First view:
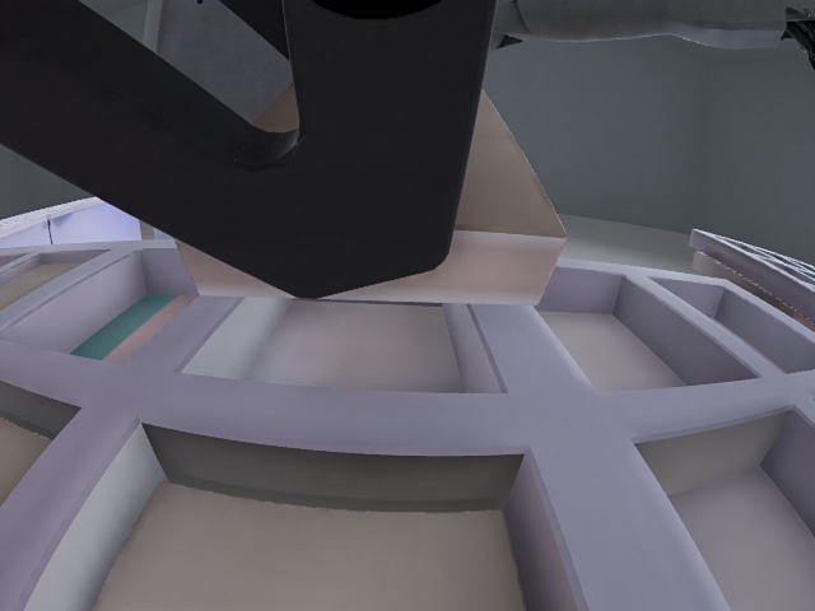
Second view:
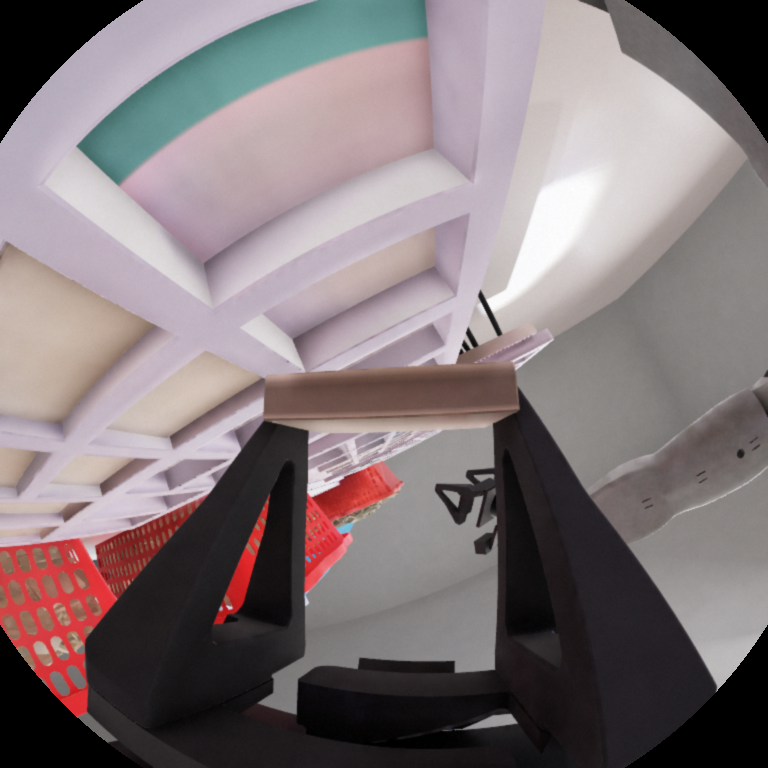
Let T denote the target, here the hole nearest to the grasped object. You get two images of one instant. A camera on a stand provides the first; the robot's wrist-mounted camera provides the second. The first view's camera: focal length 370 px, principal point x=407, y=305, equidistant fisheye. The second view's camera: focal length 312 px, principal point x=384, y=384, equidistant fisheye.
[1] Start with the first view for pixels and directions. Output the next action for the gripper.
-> Swing the grasped object's rear end 3 deg right and 25 deg to the far side, pivoting on its leading end. Shift the grasped object 3.2 mm left and 4.7 mm to the far side. Then push it straight in.

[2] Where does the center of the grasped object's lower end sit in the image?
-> x=377, y=175

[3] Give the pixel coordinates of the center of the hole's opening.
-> x=355, y=295

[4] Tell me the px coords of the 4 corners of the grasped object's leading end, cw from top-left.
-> x=299, y=119, x=472, y=124, x=539, y=308, x=198, y=297

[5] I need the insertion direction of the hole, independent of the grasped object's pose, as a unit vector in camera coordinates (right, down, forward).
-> [-0.06, 0.92, 0.40]

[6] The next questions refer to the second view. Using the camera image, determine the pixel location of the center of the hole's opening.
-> x=369, y=305

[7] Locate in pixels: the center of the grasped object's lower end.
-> x=393, y=387

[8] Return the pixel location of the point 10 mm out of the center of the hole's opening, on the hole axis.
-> x=386, y=336

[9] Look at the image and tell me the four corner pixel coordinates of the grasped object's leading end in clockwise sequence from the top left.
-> x=264, y=374, x=515, y=360, x=483, y=395, x=320, y=402

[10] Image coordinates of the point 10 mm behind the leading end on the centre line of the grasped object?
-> x=394, y=426

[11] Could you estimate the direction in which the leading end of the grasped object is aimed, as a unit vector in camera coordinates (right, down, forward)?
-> [-0.02, -0.97, 0.22]

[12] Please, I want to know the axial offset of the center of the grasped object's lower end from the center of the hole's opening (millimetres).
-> 21.8

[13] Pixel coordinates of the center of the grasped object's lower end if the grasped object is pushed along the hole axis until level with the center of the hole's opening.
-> x=358, y=318

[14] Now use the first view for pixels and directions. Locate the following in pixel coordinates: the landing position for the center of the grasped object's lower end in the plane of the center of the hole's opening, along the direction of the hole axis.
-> x=373, y=305

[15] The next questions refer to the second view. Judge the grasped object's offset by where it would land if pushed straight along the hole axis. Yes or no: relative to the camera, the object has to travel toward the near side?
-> Yes

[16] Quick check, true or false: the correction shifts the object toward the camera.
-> True

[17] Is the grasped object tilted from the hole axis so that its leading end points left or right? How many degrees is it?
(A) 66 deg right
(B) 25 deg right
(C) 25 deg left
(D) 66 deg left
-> B
